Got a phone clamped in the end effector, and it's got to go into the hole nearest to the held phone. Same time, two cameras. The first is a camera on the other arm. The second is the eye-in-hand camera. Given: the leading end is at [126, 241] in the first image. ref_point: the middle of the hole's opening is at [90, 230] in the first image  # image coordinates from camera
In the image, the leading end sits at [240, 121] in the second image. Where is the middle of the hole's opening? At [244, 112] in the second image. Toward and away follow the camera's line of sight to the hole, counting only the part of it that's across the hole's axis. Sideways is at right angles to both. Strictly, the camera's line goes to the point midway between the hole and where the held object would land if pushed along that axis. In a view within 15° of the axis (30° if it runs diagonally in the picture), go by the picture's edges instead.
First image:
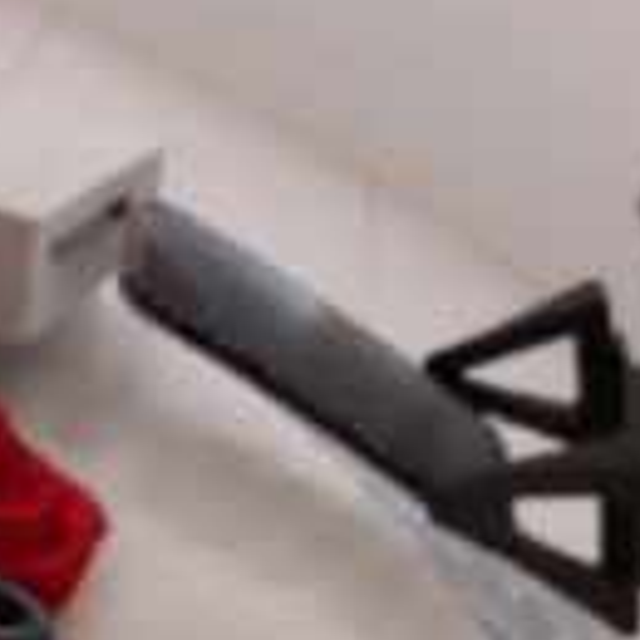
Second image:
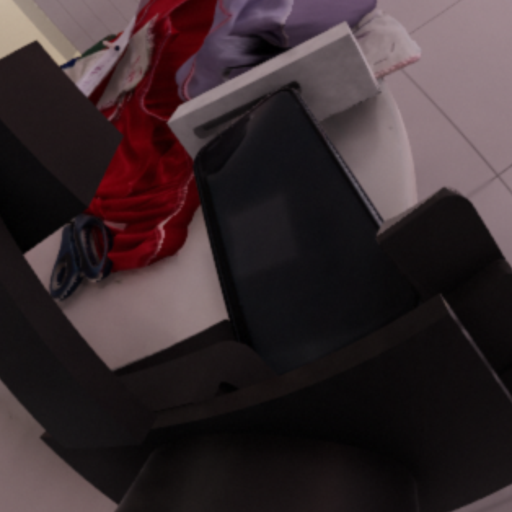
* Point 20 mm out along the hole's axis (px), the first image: [146, 248]
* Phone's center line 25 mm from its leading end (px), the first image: [191, 279]
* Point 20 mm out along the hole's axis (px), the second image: [239, 127]
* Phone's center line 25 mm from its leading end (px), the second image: [250, 146]
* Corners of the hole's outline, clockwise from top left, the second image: [191, 129], [296, 79], [304, 93], [199, 140]
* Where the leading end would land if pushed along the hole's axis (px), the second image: [244, 112]
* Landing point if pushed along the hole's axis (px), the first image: [90, 229]
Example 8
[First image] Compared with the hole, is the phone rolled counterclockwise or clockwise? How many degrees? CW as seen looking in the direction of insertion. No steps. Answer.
6° counterclockwise
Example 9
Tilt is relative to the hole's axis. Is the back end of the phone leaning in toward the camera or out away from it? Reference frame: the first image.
away
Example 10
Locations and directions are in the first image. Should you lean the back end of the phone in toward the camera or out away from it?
toward
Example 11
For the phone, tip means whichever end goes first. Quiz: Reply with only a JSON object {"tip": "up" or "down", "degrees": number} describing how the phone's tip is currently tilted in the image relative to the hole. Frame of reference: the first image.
{"tip": "up", "degrees": 13}
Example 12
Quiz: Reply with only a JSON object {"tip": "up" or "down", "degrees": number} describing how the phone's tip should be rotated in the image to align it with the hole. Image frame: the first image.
{"tip": "down", "degrees": 13}
